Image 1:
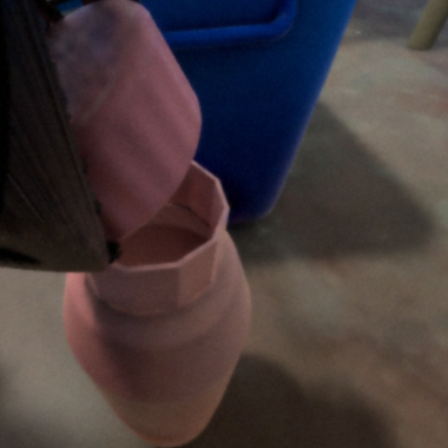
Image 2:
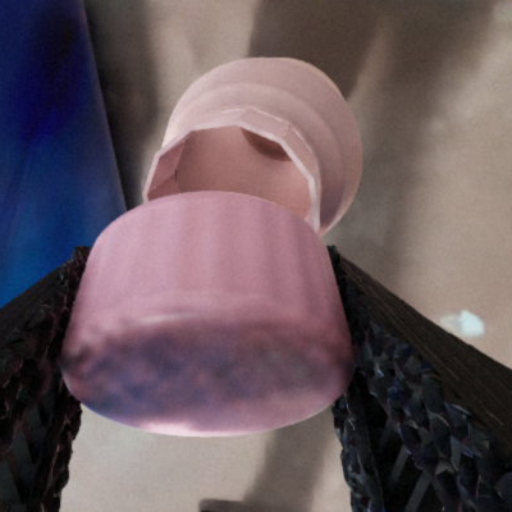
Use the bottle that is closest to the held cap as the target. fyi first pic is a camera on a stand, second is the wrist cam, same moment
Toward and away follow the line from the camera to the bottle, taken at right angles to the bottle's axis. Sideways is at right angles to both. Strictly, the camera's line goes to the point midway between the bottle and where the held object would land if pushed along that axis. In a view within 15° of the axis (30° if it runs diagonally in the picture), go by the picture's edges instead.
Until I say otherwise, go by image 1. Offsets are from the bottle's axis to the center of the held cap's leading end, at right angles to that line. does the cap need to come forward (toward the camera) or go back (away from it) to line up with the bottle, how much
forward, 2 mm

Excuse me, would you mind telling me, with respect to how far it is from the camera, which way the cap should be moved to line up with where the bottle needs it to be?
Nearer the camera

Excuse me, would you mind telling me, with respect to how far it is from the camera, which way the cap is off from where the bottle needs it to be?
Too far from the camera

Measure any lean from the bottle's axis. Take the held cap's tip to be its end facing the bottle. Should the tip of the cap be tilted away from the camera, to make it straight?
No

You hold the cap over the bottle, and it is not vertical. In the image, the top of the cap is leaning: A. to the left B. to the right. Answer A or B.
A

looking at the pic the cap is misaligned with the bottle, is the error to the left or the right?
to the left

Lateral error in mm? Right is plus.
-8 mm

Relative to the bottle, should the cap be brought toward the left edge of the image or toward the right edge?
It should be brought toward the right edge.
